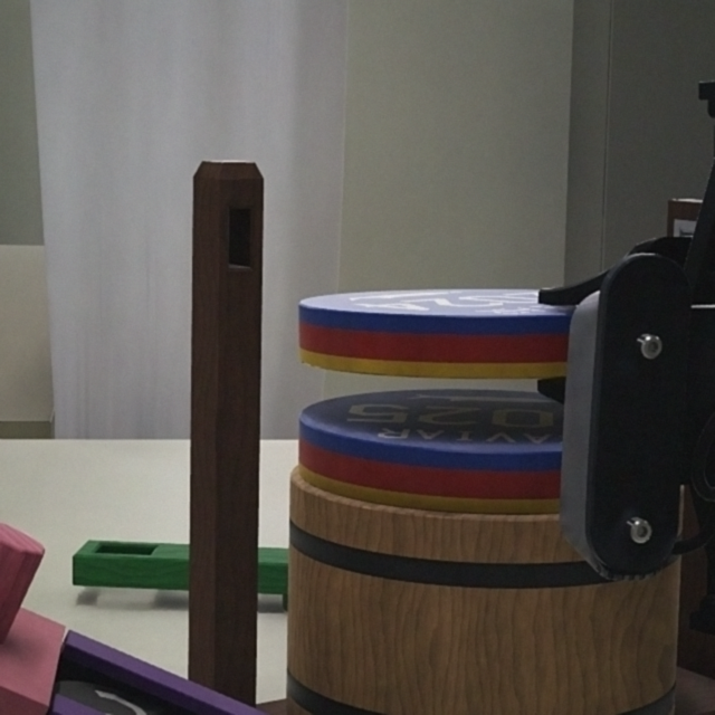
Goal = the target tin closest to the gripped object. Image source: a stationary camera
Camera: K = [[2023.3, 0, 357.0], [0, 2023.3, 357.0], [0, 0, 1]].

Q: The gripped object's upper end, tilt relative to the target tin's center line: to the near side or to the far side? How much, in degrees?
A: far side, 2°

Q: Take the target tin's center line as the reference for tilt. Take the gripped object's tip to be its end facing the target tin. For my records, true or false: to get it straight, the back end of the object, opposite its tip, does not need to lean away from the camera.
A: True

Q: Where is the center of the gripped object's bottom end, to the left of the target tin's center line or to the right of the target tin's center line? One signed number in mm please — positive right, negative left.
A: -1

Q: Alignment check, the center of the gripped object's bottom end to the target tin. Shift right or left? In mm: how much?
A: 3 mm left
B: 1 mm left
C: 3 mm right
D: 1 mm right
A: D

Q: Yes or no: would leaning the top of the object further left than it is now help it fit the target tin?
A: no

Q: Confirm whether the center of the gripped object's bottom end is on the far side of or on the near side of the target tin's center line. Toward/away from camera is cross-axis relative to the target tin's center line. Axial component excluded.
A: far side

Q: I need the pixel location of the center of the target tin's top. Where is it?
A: (486, 417)

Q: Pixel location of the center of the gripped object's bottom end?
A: (484, 359)

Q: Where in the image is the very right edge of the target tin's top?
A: (675, 423)

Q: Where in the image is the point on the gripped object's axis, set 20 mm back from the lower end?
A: (484, 301)

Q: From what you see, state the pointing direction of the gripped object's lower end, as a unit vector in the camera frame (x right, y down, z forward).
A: [0.00, 1.00, 0.10]

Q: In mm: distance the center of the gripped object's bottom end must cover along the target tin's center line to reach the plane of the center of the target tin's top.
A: 19 mm

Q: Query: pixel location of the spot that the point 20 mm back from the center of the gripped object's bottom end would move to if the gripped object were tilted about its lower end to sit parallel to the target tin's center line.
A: (485, 301)

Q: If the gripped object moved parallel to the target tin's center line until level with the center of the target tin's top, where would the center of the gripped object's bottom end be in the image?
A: (482, 413)

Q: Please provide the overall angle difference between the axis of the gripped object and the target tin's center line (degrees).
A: 3°
